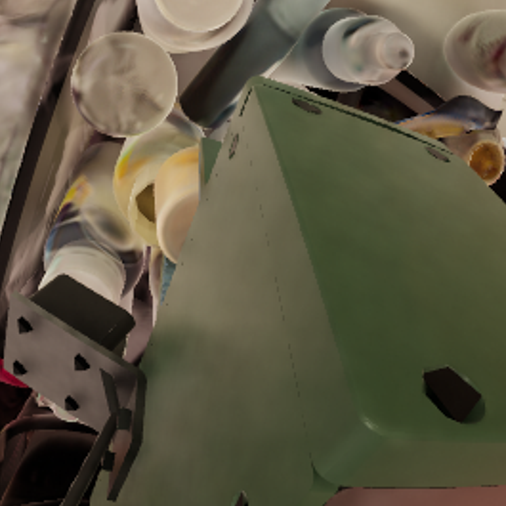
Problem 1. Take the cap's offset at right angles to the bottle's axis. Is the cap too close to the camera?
Yes.
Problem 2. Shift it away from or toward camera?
Away
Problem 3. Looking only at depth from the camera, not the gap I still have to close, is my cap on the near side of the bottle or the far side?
It's on the near side.
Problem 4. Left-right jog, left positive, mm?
16 mm
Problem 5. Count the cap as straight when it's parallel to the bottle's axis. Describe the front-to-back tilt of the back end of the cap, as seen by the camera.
Leaning away from the camera
